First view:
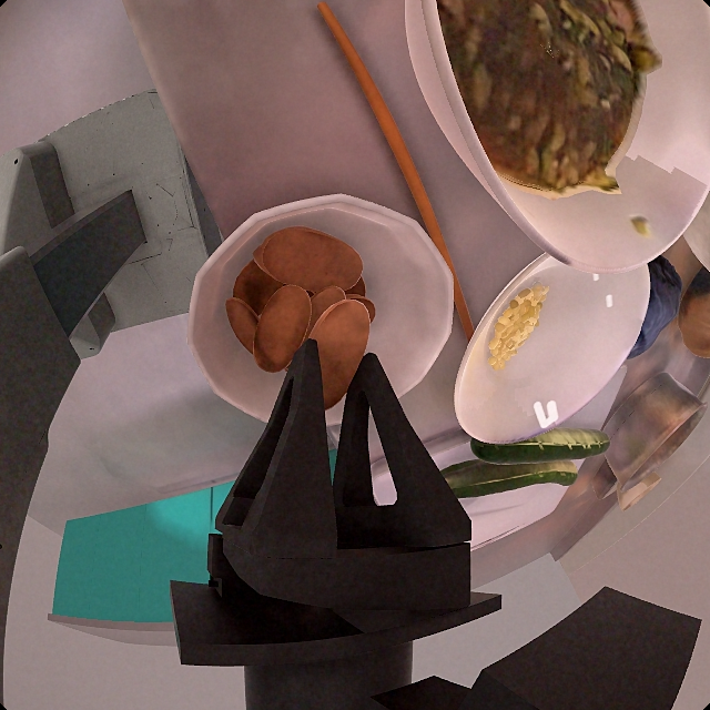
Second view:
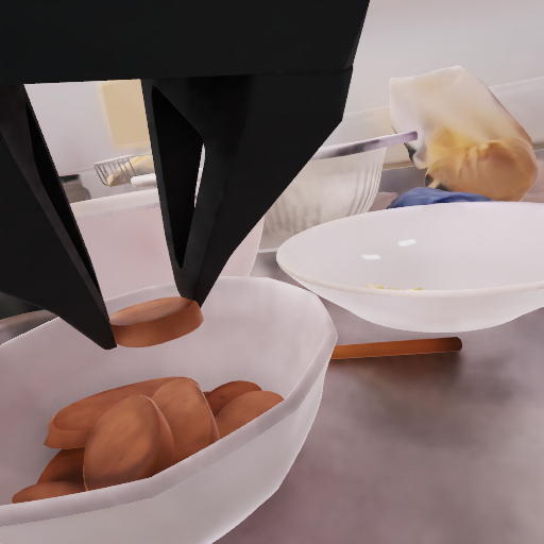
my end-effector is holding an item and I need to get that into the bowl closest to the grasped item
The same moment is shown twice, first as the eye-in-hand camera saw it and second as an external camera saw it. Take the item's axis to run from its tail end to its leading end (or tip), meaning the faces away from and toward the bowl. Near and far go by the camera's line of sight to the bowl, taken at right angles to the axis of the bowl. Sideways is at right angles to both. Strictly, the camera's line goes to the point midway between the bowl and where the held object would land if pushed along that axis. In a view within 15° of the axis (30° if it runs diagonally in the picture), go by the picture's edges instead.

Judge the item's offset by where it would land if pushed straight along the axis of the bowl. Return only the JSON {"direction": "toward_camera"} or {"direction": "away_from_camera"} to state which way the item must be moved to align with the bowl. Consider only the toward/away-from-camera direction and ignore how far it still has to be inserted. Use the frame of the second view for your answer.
{"direction": "away_from_camera"}

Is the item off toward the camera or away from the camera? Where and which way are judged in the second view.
toward the camera

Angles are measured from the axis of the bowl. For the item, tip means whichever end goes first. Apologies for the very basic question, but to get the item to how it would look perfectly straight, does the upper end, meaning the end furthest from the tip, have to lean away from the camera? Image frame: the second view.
No

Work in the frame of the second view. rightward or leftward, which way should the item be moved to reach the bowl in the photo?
leftward

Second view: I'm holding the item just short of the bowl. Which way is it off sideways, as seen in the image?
Right.
